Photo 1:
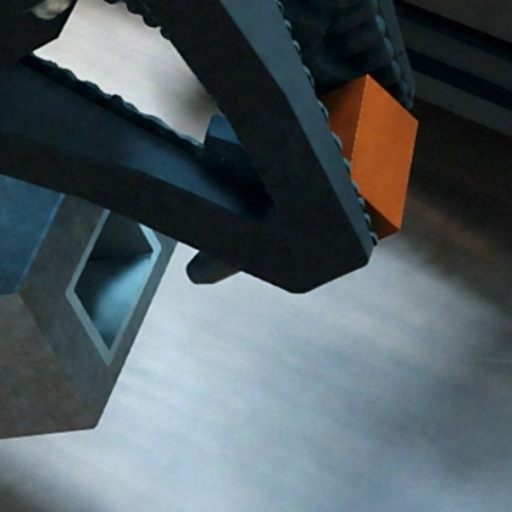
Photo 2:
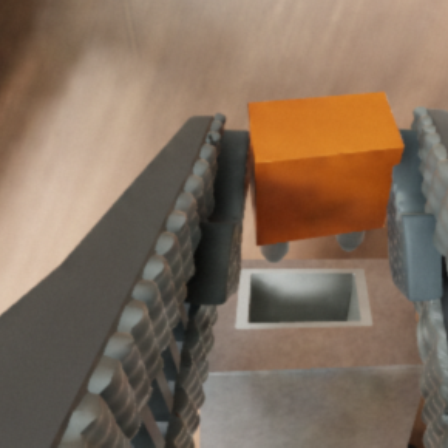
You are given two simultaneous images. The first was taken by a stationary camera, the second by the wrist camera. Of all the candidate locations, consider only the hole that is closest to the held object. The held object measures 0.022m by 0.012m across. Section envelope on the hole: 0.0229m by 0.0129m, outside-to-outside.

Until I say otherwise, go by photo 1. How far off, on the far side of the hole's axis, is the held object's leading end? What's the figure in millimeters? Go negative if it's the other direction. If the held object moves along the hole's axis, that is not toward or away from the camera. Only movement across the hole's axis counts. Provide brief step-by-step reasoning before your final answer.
Photo 1: leading end at [200, 238], hole at [114, 270]
Photo 2: leading end at [311, 249], hole at [304, 296]
Let g be the gap along the axis, d the offset away from photo 1's camera, and s the offset downward in photo 1
s ≈ -3.0 mm
In photo 1 it looks 13.5 mm out along the axis: 0.86 g + 0.51 d = 13.5
In photo 2 it looks 0.4 mm across the axis (right is positive): -0.85 d + 0.52 s = 0.4
Solving: g = 17.1 mm, d = -2.3 mm
Answer: -2.3
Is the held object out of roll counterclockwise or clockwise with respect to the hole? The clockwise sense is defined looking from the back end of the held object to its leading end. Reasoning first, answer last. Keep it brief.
Across its leading end, its midline runs from [190, 229] to [210, 246]
Matched to the hole, that would run from [191, 228] to [209, 248]
So it's rolled about 8° counterclockwise
Answer: Counterclockwise
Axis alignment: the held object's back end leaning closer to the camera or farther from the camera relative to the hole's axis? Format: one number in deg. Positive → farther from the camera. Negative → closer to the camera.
-8
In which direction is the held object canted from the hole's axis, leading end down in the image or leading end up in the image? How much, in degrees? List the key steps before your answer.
Leading end at [200, 238]
30 mm back along its center line: [352, 166]
If it were straight, that would be at [378, 212]
The difference has a component of 49.2 px up in the image
At about 6.87 px/mm, that's 49.2 / 6.87 = 7.2 mm
Its back end leans asin(7.2 / 30) = 14° that way, so its leading end points down in the image
Answer: 14 deg down
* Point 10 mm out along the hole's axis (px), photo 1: [170, 262]
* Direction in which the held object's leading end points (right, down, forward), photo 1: [-0.72, 0.34, 0.60]
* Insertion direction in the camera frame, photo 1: [-0.85, 0.12, 0.51]
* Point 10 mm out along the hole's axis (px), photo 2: [308, 261]
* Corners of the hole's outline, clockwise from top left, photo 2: [251, 273], [354, 272], [361, 320], [247, 323]
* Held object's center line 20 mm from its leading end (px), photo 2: [318, 187]
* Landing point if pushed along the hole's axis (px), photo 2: [304, 310]
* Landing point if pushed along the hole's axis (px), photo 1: [104, 251]
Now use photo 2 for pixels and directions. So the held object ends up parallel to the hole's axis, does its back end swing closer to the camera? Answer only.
No
